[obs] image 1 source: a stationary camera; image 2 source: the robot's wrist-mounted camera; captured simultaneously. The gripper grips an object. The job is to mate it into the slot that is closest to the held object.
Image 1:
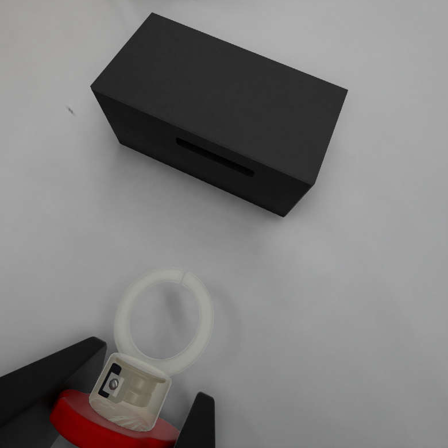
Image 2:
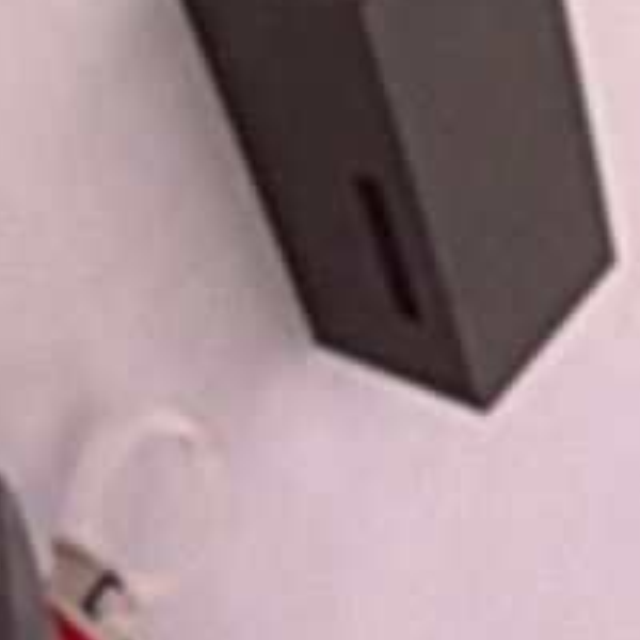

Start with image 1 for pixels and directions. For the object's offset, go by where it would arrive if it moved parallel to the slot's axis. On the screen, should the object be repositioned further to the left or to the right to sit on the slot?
It should be repositioned further to the left.

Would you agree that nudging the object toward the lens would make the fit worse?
No

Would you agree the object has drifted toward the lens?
No

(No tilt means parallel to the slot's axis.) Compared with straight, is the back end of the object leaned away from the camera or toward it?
Toward the camera

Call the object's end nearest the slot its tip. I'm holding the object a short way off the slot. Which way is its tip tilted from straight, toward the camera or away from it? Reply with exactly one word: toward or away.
away
